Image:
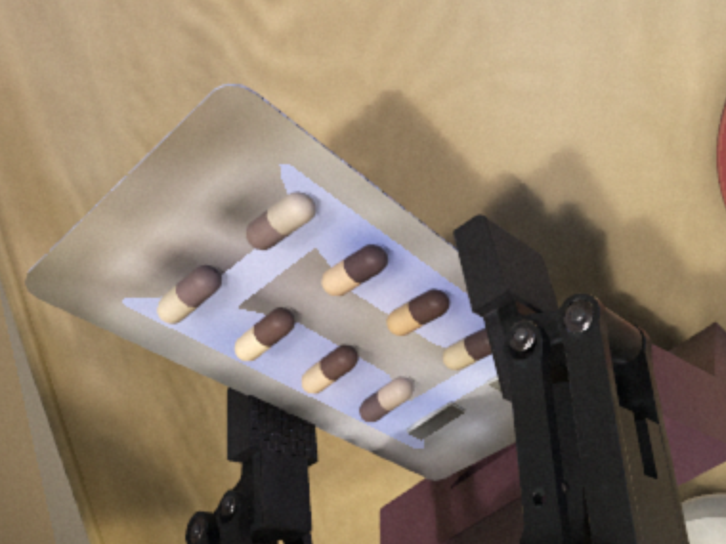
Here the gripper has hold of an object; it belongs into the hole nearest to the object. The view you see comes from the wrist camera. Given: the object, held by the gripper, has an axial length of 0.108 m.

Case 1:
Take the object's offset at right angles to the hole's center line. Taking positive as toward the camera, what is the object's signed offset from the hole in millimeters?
+11 mm

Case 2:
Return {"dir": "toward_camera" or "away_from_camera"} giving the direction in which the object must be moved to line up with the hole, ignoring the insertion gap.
{"dir": "away_from_camera"}

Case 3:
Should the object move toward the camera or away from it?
away

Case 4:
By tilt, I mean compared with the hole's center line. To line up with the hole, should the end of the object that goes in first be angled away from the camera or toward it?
toward

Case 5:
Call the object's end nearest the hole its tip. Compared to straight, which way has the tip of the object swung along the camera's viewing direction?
Away from the camera

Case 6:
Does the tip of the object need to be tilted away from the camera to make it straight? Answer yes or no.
no

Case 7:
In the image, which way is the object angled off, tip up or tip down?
Tip down

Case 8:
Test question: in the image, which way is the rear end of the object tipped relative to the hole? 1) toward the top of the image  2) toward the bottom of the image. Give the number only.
1

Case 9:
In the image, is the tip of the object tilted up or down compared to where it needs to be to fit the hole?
down
